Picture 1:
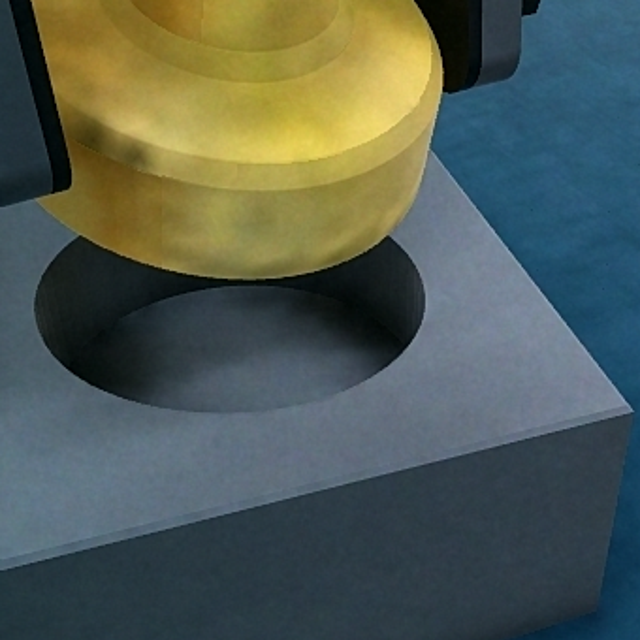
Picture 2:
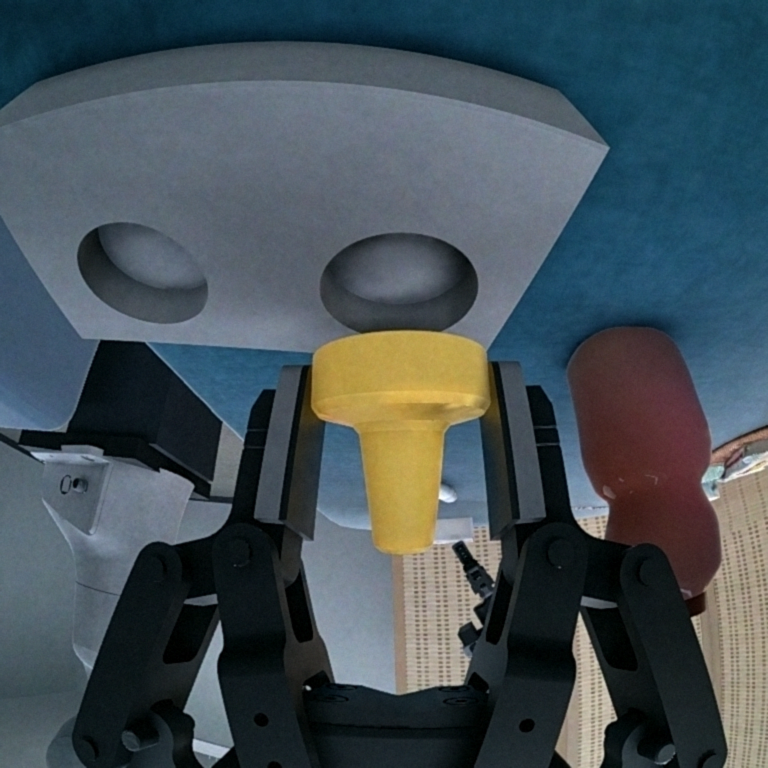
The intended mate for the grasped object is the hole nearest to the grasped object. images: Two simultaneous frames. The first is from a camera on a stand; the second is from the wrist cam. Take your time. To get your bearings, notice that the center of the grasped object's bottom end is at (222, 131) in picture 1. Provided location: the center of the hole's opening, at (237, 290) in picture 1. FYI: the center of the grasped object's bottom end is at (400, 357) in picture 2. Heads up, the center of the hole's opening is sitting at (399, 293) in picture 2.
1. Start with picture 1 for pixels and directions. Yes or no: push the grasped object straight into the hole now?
No. Tilt the grasped object's tail end 7 degrees left and 16 degrees to the far side, pivoting on its leading end. Then push it straight in.
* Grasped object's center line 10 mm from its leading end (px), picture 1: (227, 55)
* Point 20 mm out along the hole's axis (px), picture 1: (223, 132)
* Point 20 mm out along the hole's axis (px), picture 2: (400, 356)
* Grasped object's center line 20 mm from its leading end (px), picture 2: (401, 441)
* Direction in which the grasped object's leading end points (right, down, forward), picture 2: [-0.01, -0.98, 0.19]
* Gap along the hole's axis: 20.3 mm
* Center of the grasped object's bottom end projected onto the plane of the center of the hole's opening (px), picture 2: (399, 294)
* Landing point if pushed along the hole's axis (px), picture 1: (237, 291)
